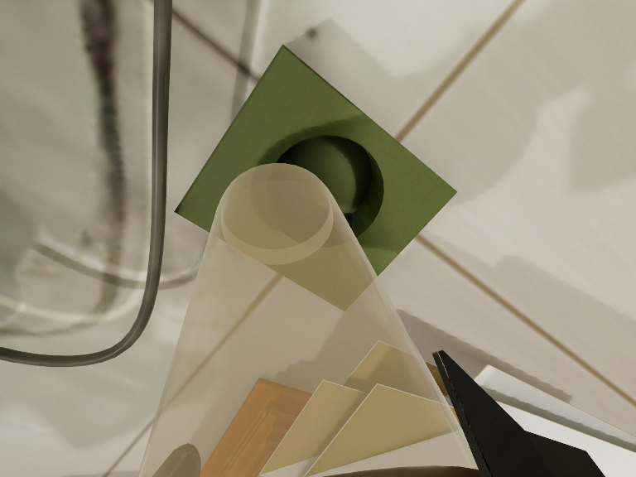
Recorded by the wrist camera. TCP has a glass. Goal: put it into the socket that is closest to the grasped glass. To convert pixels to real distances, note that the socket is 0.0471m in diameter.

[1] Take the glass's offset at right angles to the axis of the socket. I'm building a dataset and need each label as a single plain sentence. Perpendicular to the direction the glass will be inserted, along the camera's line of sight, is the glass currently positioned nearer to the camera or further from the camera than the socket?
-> It is positioned nearer to the camera.
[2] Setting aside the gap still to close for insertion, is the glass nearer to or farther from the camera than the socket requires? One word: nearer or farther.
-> nearer
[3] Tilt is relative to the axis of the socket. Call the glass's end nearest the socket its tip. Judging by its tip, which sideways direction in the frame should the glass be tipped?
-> Right
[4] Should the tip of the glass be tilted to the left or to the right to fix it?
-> The tip should be tilted to the right.
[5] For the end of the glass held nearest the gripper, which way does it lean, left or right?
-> right
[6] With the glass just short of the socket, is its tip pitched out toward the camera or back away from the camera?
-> Out toward the camera
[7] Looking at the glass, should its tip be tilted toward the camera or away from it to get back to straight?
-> away
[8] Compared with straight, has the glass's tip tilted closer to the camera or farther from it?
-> Closer to the camera.
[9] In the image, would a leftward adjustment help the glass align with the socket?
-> No
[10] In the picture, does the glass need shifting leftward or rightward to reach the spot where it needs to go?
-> It needs shifting rightward.
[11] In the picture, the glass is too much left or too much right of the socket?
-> Too much left
